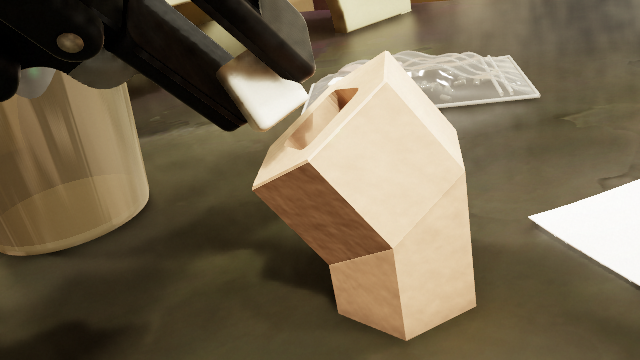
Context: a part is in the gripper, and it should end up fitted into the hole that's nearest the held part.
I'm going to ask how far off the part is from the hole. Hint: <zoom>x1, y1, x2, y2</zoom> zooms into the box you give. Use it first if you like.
<zoom>160, 40, 390, 270</zoom>
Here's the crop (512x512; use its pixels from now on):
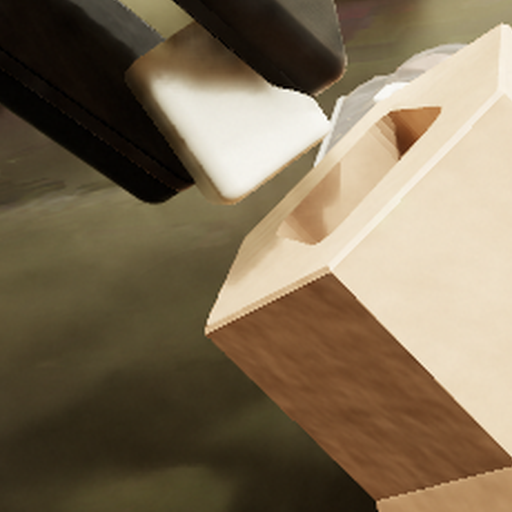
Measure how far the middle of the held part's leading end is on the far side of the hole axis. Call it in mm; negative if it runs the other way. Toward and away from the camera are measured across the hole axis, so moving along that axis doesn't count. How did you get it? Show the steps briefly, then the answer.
Leading end at [271, 169], hole at [355, 173]
Gap along the axis ≈ 6.1 mm
Pushed straight in, it lands at [309, 209]
Its miss has a component of 5.3 px away from the camera
Scale that way ≈ 1.85 px/mm
Offset = 5.3 / 1.85 = 2.9 mm
So: +2.9
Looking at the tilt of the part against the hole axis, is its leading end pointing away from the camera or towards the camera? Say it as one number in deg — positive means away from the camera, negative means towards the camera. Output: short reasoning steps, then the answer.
If it were straight, the part would be seen about 81° from end-on
It's seen about 85° from end-on
Its tail end leans 85 - 81 = 4° away from the camera, so its leading end points towards the camera
So: -4
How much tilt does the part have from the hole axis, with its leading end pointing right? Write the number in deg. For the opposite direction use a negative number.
-9
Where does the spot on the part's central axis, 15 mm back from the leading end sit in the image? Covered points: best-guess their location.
[189, 52]
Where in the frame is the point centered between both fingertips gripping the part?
[241, 81]
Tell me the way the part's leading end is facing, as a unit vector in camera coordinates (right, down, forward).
[0.56, 0.80, 0.21]
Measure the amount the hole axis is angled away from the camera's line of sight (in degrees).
78°
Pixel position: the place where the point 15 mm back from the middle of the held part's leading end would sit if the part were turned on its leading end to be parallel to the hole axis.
[172, 66]
